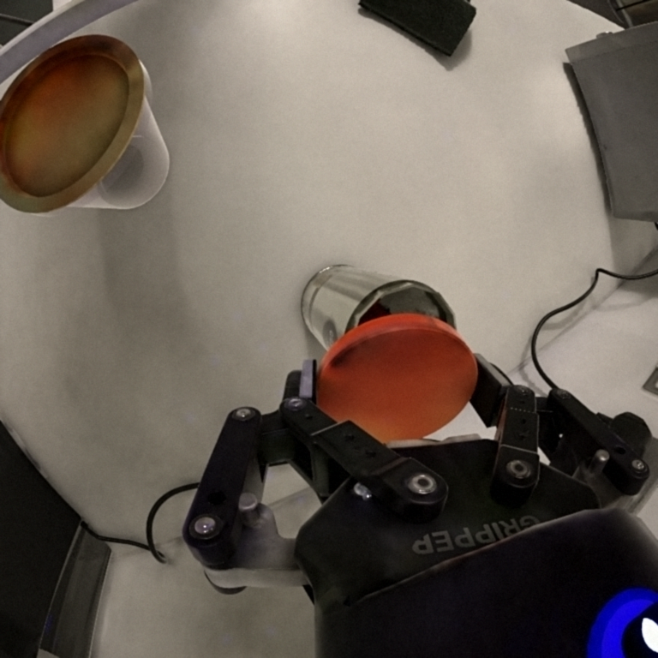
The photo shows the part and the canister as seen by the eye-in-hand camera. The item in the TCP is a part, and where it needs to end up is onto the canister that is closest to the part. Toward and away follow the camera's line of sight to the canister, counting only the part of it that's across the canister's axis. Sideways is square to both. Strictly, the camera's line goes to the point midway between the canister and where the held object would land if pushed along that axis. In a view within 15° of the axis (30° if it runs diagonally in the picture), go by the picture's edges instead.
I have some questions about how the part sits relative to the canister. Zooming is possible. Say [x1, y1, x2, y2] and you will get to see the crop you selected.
[200, 150, 560, 510]
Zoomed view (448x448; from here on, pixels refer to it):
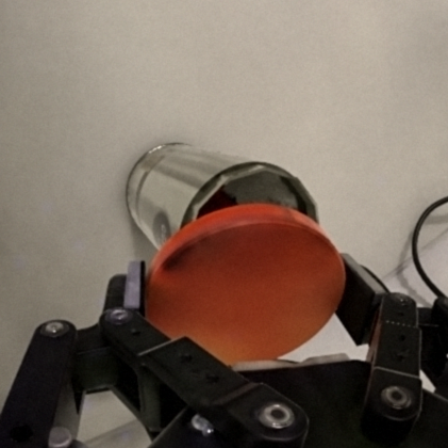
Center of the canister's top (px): (260, 244)
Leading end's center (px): (243, 288)
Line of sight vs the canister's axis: 34.3 degrees
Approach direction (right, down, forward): [-0.26, -0.25, 0.93]
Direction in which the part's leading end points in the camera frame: [-0.03, -0.56, 0.83]
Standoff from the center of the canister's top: 25 mm
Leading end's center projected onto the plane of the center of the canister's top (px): (218, 266)
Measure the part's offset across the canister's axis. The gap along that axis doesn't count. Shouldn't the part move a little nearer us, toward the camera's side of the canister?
No
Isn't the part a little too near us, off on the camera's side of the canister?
Yes
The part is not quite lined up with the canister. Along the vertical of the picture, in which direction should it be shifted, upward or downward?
Upward
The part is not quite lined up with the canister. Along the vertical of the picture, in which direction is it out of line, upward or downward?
Downward
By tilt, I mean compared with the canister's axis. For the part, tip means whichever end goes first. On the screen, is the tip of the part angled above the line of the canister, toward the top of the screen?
Yes
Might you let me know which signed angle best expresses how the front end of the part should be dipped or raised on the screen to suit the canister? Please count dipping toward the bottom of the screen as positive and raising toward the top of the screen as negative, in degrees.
+23.1°
